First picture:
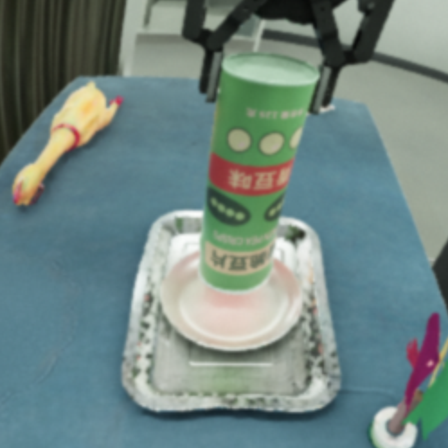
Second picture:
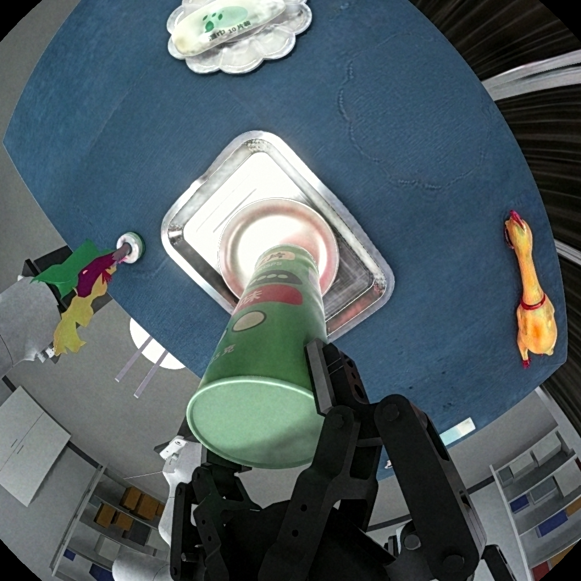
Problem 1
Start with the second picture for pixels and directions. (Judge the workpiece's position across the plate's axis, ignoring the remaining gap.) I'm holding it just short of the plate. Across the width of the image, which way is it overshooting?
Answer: To the right.
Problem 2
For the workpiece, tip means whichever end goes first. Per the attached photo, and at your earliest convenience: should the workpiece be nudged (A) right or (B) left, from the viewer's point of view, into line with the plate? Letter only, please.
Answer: B
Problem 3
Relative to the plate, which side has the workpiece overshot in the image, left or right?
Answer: Right
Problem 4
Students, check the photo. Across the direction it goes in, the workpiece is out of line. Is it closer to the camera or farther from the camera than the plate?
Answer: Farther
